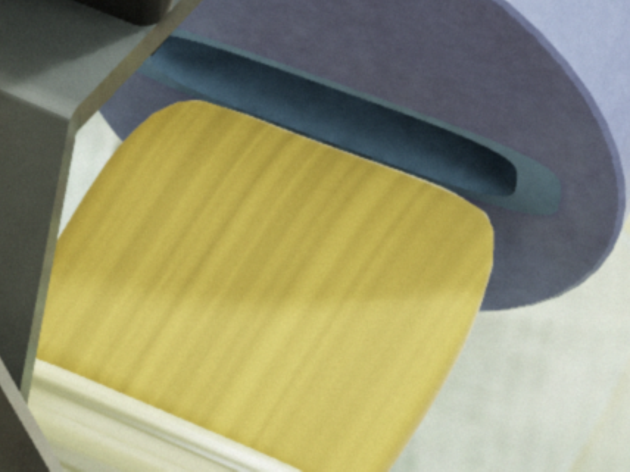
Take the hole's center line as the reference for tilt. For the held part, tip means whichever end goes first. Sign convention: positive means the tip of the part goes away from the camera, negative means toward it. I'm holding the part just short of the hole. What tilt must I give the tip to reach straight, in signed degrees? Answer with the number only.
-7

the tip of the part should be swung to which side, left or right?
left

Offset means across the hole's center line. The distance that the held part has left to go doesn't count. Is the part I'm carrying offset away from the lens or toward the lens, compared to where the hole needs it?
It's offset away from the lens.

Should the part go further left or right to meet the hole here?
left
